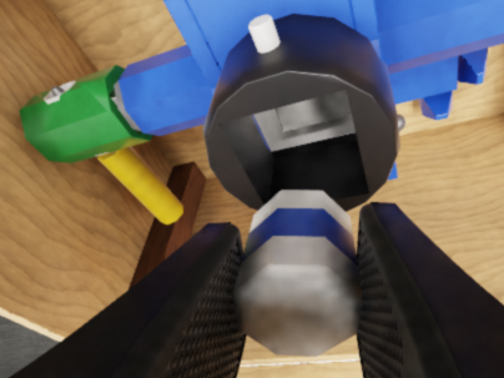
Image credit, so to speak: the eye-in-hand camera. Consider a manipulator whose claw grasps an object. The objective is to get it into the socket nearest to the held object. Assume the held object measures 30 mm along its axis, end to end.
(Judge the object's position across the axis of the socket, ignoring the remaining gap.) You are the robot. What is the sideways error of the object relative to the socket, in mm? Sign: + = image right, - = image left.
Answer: +1.2 mm
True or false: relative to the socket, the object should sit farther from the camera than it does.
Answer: False
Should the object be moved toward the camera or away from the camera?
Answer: toward the camera
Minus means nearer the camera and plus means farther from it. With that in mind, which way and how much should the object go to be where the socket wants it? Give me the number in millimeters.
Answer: -10.3 mm
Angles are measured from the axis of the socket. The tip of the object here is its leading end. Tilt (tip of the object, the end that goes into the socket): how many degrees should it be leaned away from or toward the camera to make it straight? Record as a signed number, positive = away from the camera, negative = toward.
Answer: -19°
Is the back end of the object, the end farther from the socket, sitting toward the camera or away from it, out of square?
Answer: Toward the camera
